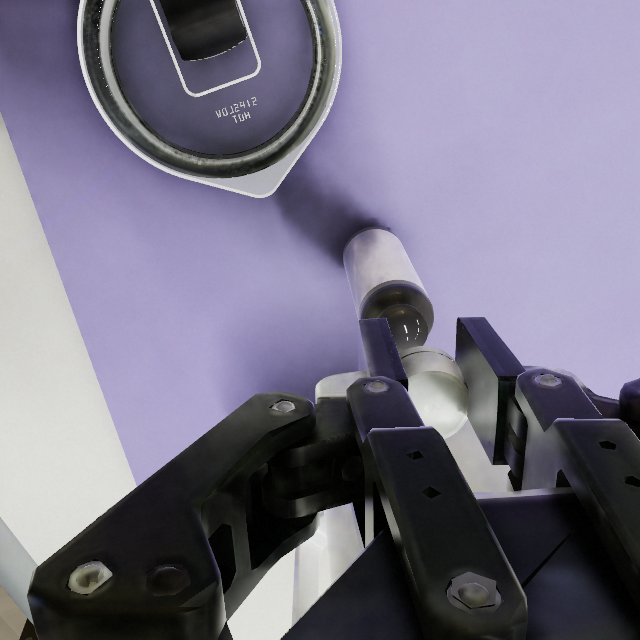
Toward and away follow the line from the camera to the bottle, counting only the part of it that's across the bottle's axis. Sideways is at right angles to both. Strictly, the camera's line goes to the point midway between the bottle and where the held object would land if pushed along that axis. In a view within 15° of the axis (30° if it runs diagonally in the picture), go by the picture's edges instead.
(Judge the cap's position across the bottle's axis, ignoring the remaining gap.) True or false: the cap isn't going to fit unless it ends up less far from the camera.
False
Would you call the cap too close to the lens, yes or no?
Yes
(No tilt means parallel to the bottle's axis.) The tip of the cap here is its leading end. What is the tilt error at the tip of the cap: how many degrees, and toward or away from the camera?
4° away from the camera
